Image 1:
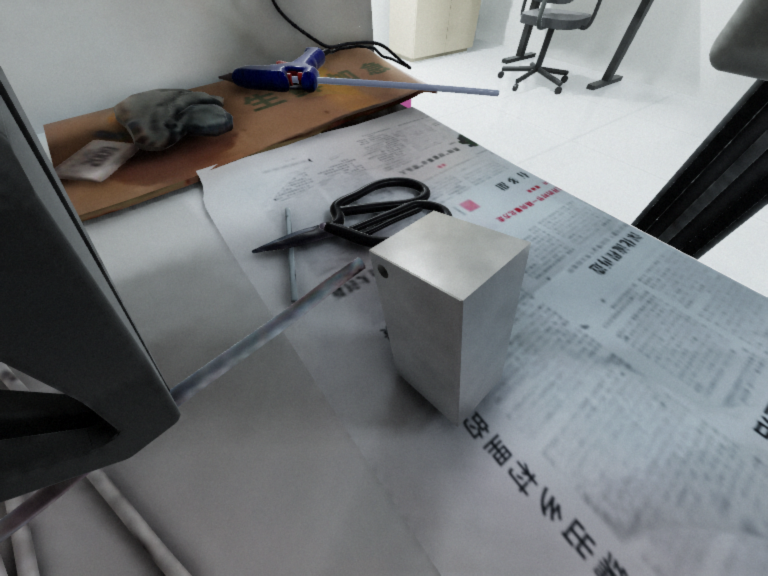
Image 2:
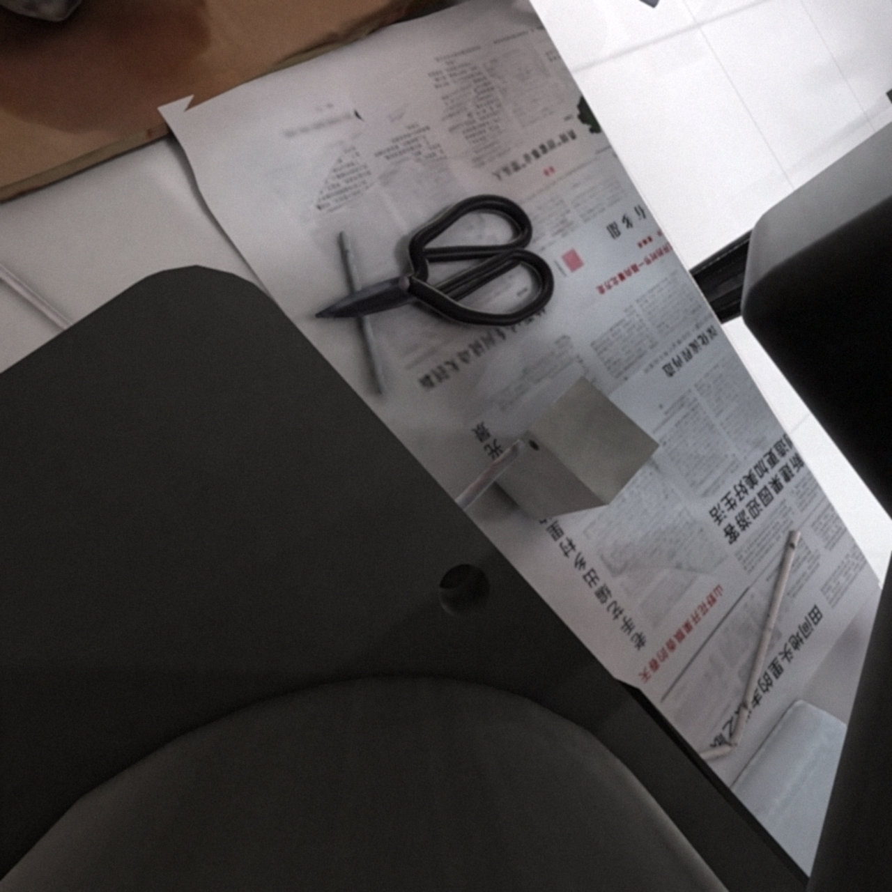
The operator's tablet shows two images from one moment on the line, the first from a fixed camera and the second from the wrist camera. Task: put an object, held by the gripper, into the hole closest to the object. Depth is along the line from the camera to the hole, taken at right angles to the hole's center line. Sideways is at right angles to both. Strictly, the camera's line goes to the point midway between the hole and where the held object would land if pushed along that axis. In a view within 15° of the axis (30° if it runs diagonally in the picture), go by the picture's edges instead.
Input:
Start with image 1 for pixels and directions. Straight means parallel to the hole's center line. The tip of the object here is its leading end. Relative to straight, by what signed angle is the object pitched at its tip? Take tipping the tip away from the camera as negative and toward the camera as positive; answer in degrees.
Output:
+3°
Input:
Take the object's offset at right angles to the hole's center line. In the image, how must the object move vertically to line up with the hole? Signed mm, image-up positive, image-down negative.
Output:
-6.7 mm
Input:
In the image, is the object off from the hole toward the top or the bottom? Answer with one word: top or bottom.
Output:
top
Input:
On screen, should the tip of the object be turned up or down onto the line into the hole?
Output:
down
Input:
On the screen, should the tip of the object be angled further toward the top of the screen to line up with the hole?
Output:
No
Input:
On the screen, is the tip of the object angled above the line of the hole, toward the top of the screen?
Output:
Yes
